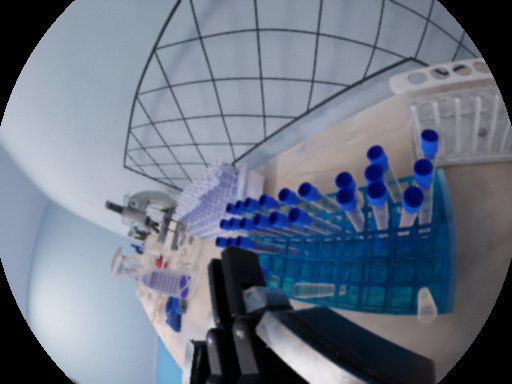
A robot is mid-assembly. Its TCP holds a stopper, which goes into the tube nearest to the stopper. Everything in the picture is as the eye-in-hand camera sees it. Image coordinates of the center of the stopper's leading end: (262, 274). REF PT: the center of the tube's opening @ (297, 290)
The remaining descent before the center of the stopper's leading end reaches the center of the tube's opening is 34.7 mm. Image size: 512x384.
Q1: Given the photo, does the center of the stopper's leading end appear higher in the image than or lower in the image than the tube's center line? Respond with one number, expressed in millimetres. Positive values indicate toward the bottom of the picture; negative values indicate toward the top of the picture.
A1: -9.4

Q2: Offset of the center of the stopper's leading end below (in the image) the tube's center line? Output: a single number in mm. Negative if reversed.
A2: -9.4

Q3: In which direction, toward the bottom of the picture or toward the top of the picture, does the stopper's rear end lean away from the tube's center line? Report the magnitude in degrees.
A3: Unclear from this view: somewhere between 32 degrees up and 2 degrees up. I'd look again from closer, or from another side.

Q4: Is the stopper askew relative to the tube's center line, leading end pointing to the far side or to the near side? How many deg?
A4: Hard to tell from this view: probably between 26 degrees to the near side and 4 degrees to the far side. A closer look or another angle would help.

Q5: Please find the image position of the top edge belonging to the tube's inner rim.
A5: (297, 283)

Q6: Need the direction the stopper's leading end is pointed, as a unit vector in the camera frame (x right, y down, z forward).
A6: [0.78, 0.53, 0.35]

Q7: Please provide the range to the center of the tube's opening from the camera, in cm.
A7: 14.2 cm

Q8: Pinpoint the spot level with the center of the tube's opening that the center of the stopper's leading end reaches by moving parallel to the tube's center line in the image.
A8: (295, 278)

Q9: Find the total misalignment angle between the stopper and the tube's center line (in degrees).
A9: 14 degrees
